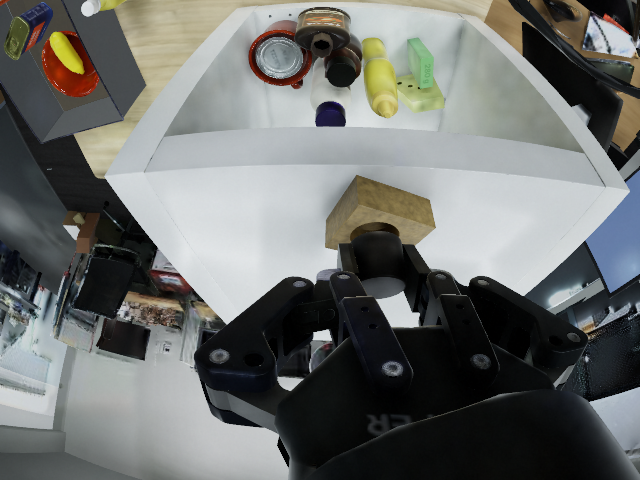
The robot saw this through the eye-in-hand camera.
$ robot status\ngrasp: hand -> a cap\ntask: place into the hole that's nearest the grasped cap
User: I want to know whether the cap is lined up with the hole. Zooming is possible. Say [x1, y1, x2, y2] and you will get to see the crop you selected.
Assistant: [310, 180, 460, 330]
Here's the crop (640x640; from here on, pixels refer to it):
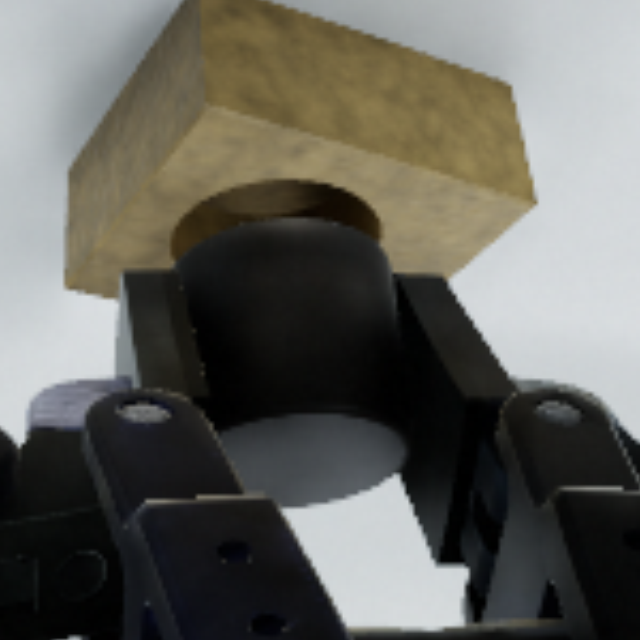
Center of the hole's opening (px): x=276, y=243
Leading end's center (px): x=278, y=282
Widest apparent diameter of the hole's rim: 212 px
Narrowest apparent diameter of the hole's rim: 118 px
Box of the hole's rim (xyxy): [170, 179, 382, 298]
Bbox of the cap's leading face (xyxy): [164, 215, 391, 340]
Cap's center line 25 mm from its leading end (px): x=293, y=455
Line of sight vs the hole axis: 57 degrees
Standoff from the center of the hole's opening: 15.5 mm
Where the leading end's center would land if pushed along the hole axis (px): x=270, y=187
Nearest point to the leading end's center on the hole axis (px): x=282, y=335

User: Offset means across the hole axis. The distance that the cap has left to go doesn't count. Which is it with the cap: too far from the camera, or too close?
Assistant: Too close to the camera, 14.1 mm.

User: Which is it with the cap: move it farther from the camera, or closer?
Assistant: Move it farther from the camera, 14.1 mm.
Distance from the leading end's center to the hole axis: 14.1 mm
